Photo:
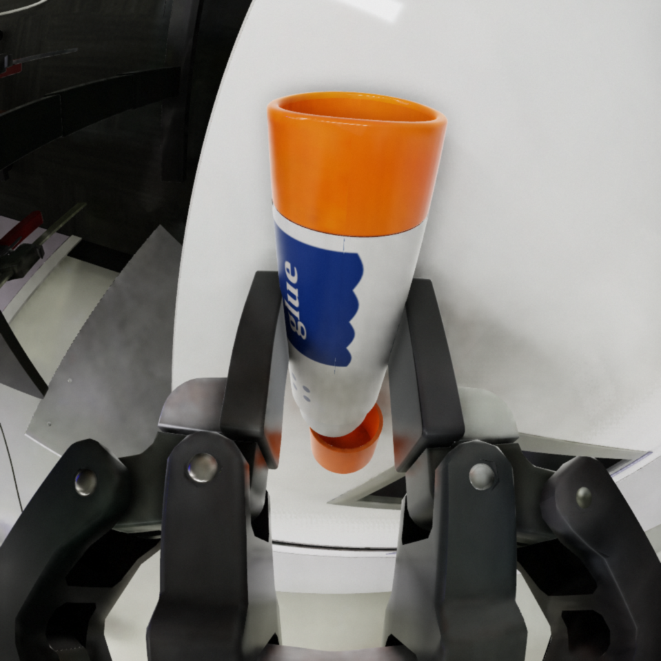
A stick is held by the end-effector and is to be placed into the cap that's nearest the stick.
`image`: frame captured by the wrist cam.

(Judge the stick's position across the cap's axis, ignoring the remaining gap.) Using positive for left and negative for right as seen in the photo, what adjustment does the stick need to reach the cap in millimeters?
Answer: -4.9 mm

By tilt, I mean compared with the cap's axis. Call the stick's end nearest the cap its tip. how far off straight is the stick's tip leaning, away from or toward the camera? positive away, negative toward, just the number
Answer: +4°

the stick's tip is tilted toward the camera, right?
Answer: no
